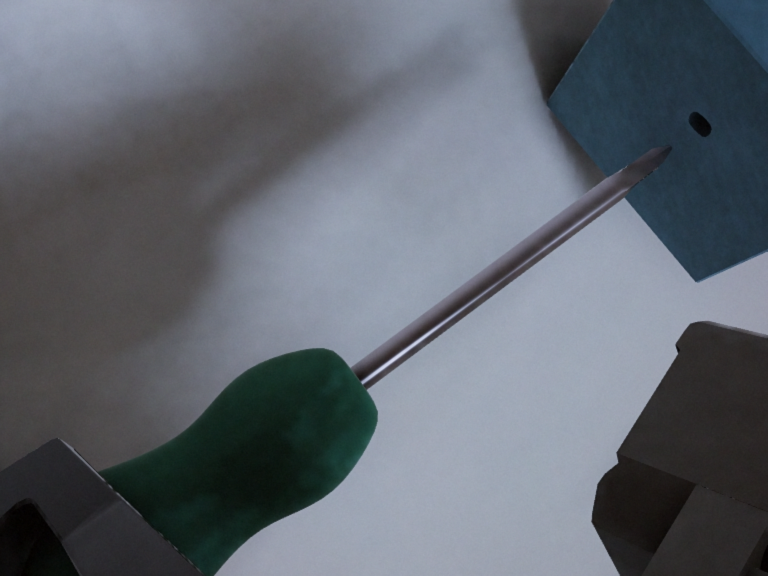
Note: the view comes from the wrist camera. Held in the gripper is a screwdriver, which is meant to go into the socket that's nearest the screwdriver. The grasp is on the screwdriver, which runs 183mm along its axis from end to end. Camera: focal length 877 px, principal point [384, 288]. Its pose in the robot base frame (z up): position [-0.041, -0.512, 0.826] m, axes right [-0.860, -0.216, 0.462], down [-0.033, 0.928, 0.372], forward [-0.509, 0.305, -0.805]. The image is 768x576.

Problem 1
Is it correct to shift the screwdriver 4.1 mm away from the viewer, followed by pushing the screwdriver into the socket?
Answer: Not yet. Tilt the screwdriver's rear end 2° toward the viewer, pivoting on its leading end. Then make that move, and guide it straight in.

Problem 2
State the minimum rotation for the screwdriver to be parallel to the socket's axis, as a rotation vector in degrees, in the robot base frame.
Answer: [2, -2, 0]

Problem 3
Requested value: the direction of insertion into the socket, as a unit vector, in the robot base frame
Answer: [-0.74, -0.67, 0.00]

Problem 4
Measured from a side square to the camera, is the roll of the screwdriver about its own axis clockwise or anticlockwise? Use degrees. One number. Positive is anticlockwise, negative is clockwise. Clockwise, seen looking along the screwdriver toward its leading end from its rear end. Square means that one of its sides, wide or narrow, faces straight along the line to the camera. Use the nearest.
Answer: 4

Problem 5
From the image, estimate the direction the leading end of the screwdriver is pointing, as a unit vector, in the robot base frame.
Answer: [-0.74, -0.67, 0.04]
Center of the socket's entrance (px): [699, 124]
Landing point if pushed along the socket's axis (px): [708, 116]
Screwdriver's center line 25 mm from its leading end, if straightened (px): [573, 223]
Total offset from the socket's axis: 4.1 mm
